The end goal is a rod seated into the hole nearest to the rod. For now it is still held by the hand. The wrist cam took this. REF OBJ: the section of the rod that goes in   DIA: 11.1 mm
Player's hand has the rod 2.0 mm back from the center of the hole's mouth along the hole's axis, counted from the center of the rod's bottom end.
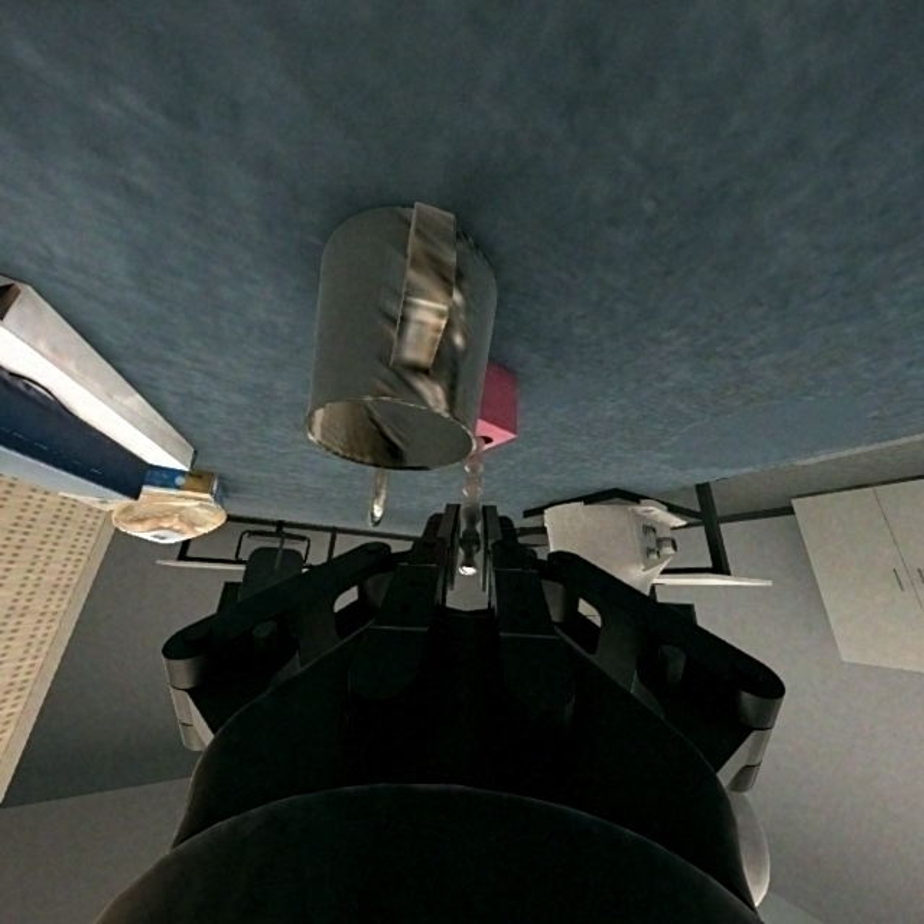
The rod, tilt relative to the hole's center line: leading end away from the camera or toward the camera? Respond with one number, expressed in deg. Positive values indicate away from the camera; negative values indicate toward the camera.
18.6
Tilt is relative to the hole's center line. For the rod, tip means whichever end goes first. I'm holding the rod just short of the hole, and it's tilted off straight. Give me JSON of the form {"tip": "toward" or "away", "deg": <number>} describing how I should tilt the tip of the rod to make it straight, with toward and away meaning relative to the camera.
{"tip": "toward", "deg": 18.6}
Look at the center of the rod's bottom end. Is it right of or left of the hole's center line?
Left
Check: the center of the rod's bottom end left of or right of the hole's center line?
Left
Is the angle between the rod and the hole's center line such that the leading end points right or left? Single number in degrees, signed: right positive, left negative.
1.0
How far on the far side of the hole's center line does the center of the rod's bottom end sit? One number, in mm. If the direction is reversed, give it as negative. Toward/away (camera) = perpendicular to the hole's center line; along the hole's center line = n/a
-2.4
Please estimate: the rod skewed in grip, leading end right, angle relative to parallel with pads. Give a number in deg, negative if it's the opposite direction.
0.8
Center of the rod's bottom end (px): (475, 441)
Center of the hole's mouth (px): (482, 440)
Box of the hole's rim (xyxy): [473, 436, 492, 444]
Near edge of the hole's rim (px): (483, 436)
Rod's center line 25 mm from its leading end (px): (473, 474)
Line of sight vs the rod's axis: 46.9 degrees
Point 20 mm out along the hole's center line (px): (482, 471)
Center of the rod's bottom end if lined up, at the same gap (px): (482, 443)
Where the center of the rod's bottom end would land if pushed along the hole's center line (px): (475, 438)
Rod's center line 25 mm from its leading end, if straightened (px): (474, 481)
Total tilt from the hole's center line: 18.6 degrees
